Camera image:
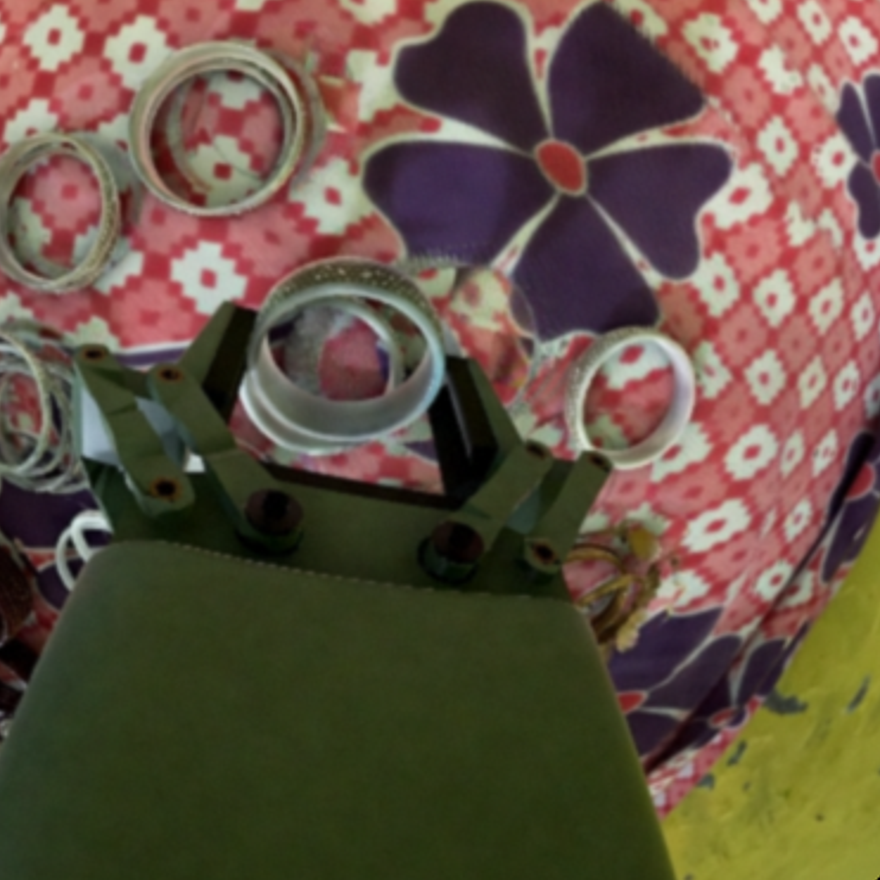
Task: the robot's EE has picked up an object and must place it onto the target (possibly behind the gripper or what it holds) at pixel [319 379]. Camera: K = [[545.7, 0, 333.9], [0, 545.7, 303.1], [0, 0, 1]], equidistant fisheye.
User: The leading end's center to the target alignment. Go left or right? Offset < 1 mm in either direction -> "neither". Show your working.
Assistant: Leading end at (347, 338), target at (319, 379)
Gap along the axis ≈ 14.2 mm
Pushed straight on, it lands at (347, 331)
Its miss has a component of 27.9 px right
Scale that way ≈ 2.64 px/mm
Offset = 27.9 / 2.64 = 10.6 mm
Final answer: left
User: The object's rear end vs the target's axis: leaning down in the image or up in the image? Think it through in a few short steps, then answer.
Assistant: Leading end at (347, 338)
10 mm back along its center line: (346, 355)
If it were straight, that would be at (347, 344)
The difference has a component of 11.4 px down in the image
At about 2.93 px/mm, that's 11.4 / 2.93 = 3.9 mm
Its rear end leans asin(3.9 / 10) = 23° that way, so its leading end points up in the image
Final answer: down
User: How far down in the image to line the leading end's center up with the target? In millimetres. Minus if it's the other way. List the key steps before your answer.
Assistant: Leading end at (347, 338), target at (319, 379)
Gap along the axis ≈ 14.2 mm
Pushed straight on, it lands at (347, 331)
Its miss has a component of 47.7 px up in the image
Scale that way ≈ 2.57 px/mm
Offset = 47.7 / 2.57 = 18.6 mm
Final answer: 18.6
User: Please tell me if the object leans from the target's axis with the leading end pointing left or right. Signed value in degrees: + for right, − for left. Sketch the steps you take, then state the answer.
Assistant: Leading end at (347, 338)
10 mm back along its center line: (346, 355)
If it were straight, that would be at (347, 344)
The difference has a component of 1.0 px left
At about 3.01 px/mm, that's 1.0 / 3.01 = 0.3 mm
Its rear end leans asin(0.3 / 10) = 2° that way, so its leading end points right
Final answer: 2
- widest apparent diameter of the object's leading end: 183 px
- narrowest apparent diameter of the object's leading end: 153 px
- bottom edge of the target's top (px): (319, 456)
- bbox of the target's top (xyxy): [236, 295, 403, 456]
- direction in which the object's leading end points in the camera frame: [0.05, -0.51, 0.86]
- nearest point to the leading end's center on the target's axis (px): (317, 389)
